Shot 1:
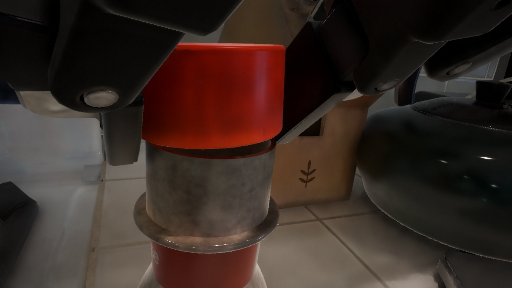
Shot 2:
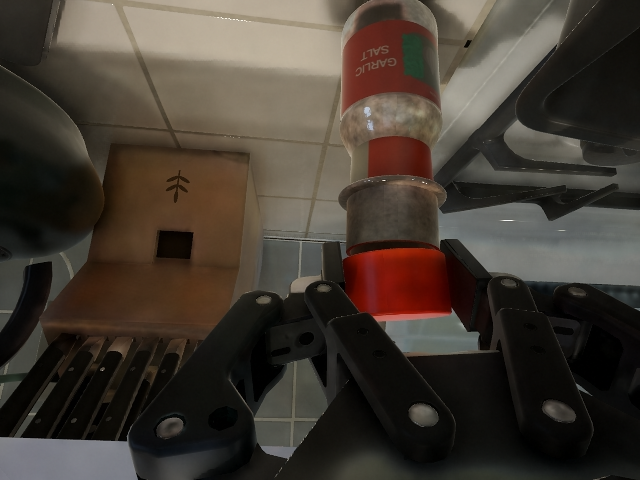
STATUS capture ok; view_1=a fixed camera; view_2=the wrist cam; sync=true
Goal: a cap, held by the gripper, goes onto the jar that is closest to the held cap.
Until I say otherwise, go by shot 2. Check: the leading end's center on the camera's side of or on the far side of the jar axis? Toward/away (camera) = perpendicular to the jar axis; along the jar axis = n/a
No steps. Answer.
Far side
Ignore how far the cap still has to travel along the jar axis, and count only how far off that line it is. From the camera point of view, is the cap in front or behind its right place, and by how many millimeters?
Behind, 2.3 mm
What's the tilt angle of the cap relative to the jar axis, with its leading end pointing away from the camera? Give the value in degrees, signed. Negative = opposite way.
-2.3
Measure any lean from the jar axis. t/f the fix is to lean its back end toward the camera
true
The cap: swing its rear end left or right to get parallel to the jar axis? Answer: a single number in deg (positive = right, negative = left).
-4.1
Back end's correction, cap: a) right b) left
b
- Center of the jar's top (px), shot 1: (212, 136)
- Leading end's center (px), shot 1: (210, 126)
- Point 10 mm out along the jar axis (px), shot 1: (214, 102)
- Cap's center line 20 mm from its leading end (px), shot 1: (208, 57)
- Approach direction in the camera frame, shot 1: [-0.10, 0.95, 0.30]
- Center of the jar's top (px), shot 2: (392, 252)
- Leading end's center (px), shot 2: (391, 260)
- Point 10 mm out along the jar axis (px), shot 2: (392, 277)
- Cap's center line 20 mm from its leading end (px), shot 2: (395, 309)
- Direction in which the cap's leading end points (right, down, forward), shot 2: [-0.04, -0.97, 0.26]
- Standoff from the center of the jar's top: 2.4 mm
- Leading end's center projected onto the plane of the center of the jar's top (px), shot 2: (390, 254)
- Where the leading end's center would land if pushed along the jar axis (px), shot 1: (210, 134)
